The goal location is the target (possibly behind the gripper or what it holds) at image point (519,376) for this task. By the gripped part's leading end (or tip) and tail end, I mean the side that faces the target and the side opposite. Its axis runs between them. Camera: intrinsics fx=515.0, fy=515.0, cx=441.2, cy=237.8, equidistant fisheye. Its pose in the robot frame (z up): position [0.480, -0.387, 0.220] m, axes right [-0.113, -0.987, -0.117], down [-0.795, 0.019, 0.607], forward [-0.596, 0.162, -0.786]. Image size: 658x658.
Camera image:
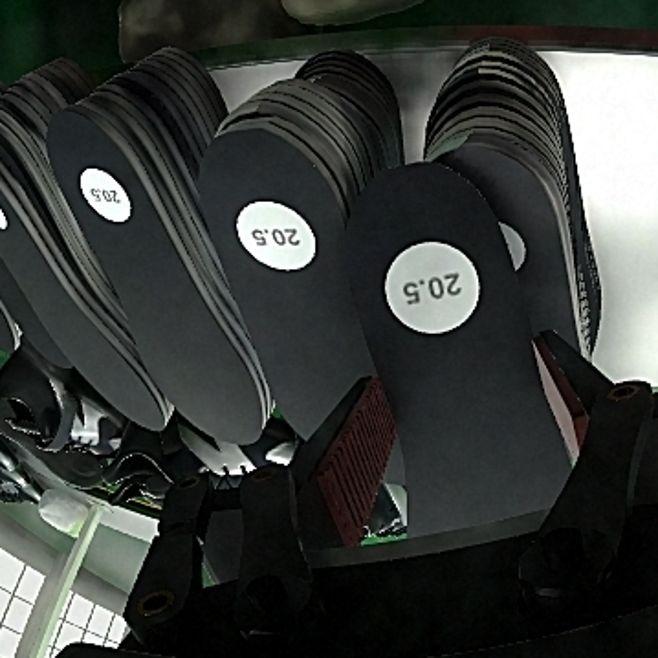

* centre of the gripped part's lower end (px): (487, 465)
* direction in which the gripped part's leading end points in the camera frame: [0.01, -0.18, 0.98]
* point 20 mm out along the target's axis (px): (518, 413)
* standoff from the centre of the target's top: 48.8 mm
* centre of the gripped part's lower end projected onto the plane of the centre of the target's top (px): (494, 365)

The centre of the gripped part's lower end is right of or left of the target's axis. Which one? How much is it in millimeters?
10.9 mm left

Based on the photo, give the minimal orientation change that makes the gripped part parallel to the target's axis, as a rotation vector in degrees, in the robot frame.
[-9, -26, 0]

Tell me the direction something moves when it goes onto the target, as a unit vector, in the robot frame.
[0.00, 0.00, -1.00]

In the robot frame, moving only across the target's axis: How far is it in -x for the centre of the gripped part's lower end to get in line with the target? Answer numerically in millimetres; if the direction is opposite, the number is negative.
7.8

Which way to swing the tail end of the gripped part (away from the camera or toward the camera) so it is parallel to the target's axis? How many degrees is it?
27 degrees away

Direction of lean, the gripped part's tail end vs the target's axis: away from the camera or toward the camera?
toward

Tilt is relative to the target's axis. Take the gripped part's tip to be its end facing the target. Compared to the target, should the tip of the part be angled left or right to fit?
Right.

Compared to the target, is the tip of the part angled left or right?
Left.

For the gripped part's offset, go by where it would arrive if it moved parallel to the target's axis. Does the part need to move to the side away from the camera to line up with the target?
Yes

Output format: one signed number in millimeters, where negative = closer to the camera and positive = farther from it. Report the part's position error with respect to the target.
-7.3
